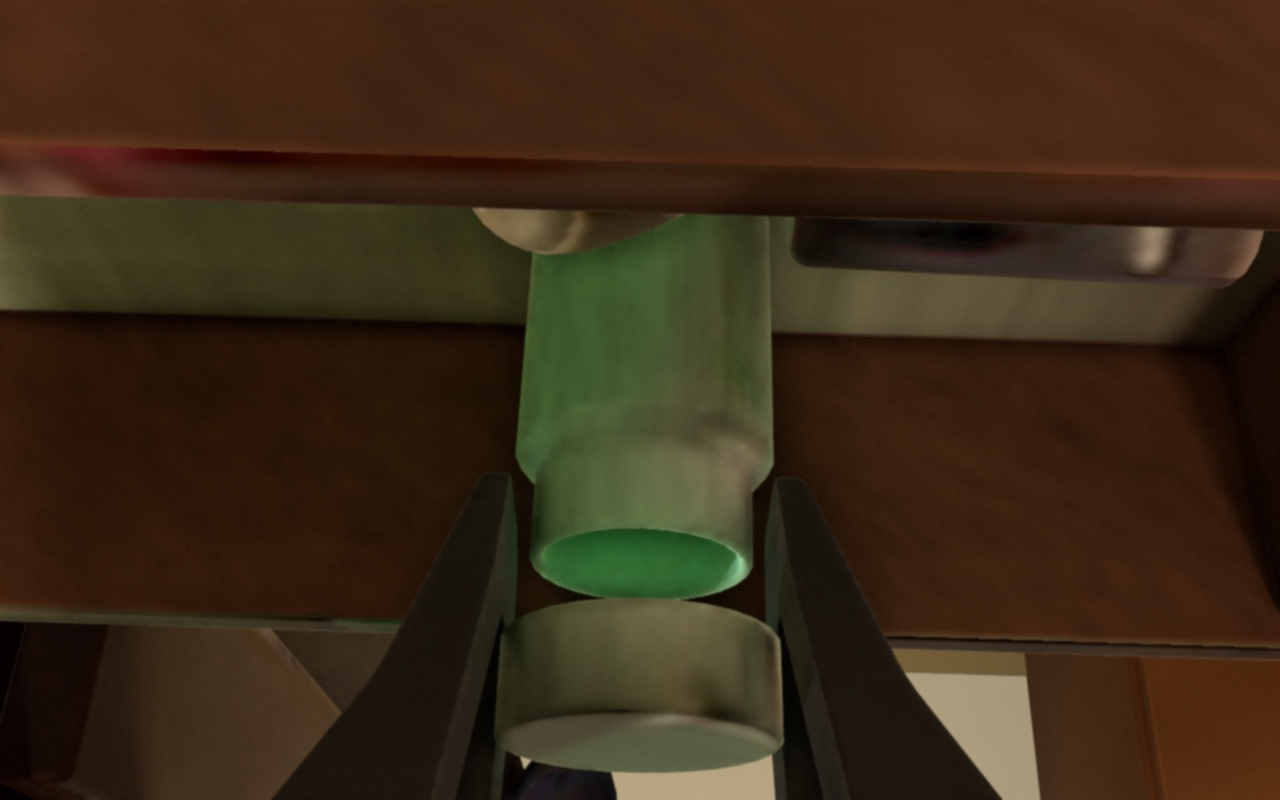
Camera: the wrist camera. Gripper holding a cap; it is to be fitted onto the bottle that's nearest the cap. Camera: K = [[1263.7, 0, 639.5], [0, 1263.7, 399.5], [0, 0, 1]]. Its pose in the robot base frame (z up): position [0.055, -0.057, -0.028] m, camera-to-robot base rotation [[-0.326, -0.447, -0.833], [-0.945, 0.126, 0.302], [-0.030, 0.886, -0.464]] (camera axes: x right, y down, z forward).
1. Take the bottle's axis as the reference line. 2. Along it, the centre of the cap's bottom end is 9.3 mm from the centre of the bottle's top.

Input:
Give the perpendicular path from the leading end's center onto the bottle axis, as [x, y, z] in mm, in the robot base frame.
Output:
[-2.7, 1.1, 0.0]

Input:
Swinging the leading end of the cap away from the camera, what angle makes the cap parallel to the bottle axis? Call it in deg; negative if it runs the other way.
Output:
0

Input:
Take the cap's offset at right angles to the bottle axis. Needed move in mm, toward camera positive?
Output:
-2.9 mm

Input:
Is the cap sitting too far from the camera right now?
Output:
No

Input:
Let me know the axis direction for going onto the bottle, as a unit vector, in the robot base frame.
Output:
[0.00, 0.00, -1.00]

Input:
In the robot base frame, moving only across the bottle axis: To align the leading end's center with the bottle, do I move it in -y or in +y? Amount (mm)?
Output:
1.1 mm +y

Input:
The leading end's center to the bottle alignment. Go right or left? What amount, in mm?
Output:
0.2 mm left

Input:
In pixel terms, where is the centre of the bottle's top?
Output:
(641, 566)

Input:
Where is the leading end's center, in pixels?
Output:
(640, 640)

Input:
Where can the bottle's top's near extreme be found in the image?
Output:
(642, 524)

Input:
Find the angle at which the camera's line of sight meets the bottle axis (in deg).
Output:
70

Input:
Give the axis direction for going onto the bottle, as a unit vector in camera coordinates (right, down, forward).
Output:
[0.03, -0.89, 0.46]

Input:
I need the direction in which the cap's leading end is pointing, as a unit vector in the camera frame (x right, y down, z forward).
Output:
[0.02, -0.89, 0.46]

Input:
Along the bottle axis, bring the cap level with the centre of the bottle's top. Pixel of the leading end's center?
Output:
(643, 557)

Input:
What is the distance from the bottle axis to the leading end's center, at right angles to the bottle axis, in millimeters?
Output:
2.9
